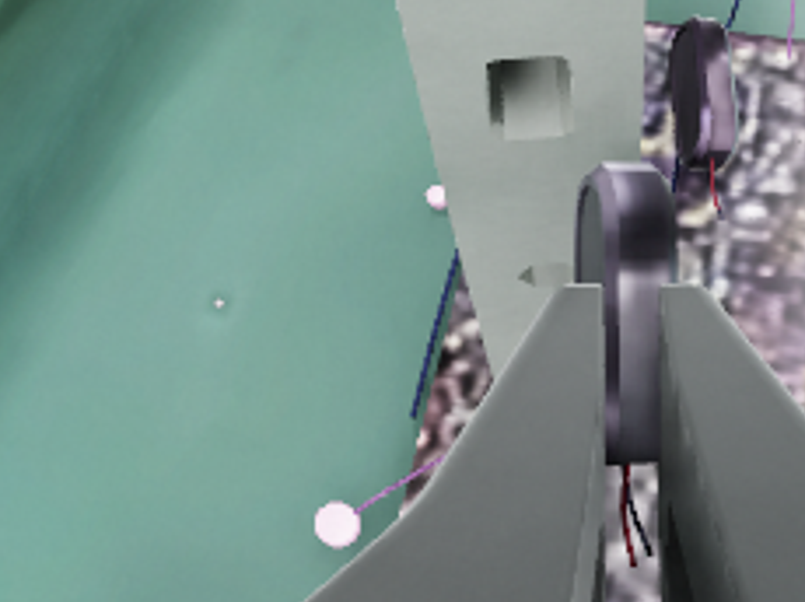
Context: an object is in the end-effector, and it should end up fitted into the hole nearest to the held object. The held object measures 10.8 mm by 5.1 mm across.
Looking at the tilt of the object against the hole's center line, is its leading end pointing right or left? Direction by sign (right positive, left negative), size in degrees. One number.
6
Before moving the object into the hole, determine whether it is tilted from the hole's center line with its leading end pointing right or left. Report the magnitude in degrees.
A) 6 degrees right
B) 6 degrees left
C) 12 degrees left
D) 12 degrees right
A
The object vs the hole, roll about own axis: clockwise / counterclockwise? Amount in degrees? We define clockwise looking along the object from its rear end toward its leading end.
13 degrees clockwise
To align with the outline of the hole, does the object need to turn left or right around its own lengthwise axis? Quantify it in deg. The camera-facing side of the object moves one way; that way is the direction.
13 degrees left
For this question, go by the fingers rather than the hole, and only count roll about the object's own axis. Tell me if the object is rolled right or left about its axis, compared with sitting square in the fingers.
Right
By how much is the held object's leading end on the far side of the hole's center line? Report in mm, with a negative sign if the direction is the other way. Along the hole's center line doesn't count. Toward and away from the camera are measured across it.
2
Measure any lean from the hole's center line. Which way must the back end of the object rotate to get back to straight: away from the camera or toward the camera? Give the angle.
Toward the camera, 24°
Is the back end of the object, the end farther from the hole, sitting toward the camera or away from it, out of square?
Away from it
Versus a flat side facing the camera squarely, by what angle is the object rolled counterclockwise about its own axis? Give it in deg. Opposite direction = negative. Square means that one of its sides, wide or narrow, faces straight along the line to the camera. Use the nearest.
-14
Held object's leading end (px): (623, 163)
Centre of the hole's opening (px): (529, 100)
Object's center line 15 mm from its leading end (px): (624, 373)
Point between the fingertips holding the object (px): (629, 352)
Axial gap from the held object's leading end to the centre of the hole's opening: 5 mm
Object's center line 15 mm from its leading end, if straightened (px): (648, 363)
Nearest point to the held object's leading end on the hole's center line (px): (534, 162)
